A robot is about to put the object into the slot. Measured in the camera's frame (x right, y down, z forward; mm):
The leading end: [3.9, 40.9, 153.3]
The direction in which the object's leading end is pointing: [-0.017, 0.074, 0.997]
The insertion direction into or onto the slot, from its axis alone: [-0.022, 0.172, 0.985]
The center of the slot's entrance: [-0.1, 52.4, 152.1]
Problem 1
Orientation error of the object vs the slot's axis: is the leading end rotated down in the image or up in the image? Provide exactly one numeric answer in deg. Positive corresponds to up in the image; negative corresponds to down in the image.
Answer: 5.7
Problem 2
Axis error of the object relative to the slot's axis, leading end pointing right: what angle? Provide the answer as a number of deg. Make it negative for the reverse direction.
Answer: 0.3
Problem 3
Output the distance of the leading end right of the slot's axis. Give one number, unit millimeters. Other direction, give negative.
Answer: 3.9
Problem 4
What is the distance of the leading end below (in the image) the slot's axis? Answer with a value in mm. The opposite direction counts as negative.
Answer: -11.5
